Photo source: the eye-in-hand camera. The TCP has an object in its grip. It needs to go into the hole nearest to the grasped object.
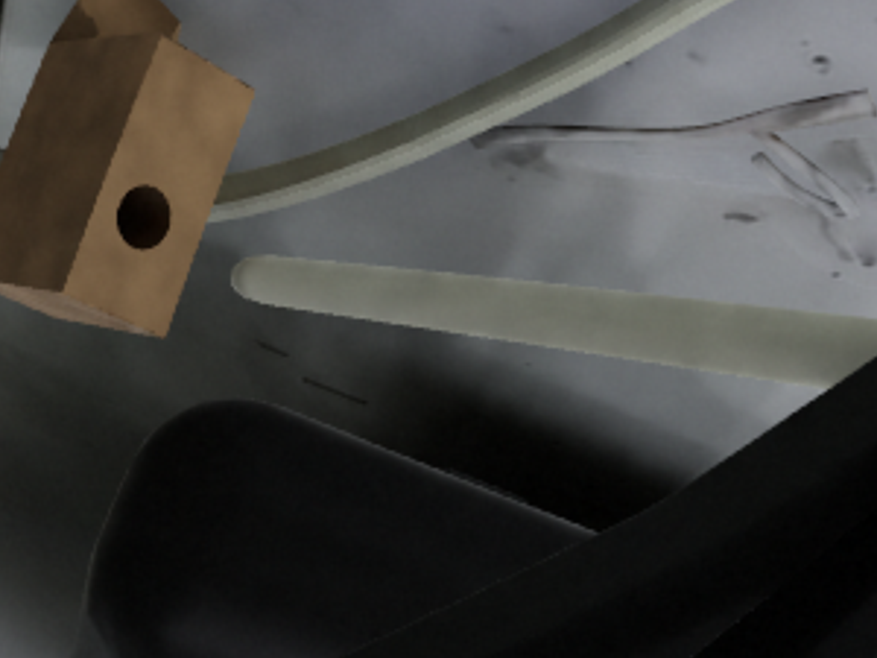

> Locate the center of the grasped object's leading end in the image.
(242, 276)
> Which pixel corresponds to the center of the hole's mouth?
(144, 217)
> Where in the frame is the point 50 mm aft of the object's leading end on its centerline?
(434, 300)
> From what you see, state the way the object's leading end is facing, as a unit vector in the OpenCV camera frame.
[-0.70, -0.12, 0.71]
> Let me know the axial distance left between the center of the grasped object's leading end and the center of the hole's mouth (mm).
21.2 mm
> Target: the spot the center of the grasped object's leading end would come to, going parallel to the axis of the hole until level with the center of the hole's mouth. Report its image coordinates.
(165, 267)
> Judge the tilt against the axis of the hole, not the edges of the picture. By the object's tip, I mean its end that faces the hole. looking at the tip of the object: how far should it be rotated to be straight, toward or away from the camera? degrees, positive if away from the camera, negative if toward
-8°
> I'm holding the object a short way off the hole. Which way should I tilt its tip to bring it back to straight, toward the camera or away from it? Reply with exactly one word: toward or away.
toward
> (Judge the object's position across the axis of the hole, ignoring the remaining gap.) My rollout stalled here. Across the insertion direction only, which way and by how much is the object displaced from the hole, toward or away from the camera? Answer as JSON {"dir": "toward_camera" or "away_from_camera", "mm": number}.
{"dir": "away_from_camera", "mm": 5.2}
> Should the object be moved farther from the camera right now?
No
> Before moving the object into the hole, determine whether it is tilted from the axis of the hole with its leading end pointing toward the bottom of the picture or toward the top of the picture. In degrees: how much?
0°
